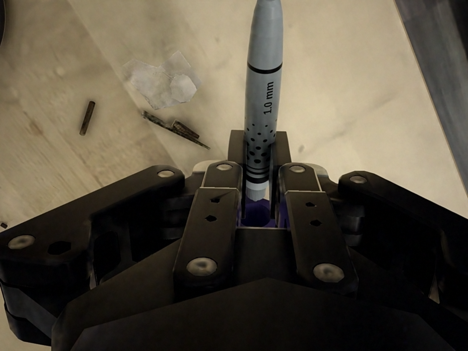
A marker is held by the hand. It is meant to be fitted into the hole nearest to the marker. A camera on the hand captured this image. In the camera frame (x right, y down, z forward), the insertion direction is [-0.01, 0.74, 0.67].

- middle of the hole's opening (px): (254,215)
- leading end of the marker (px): (255,200)
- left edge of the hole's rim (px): (237,214)
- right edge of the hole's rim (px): (271,216)
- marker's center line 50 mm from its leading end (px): (260,126)
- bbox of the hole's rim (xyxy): [237, 203, 271, 228]
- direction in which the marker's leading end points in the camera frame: [0.00, 0.61, 0.79]
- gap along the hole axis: 2 mm
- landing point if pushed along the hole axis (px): (255,203)
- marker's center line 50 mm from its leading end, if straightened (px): (260,111)
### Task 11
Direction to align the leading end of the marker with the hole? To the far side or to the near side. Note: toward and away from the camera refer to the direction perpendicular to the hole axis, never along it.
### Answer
near side
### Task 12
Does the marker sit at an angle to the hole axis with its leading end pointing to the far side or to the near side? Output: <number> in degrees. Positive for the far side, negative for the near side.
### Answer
+11
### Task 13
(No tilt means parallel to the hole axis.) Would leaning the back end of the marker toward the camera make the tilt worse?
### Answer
Yes
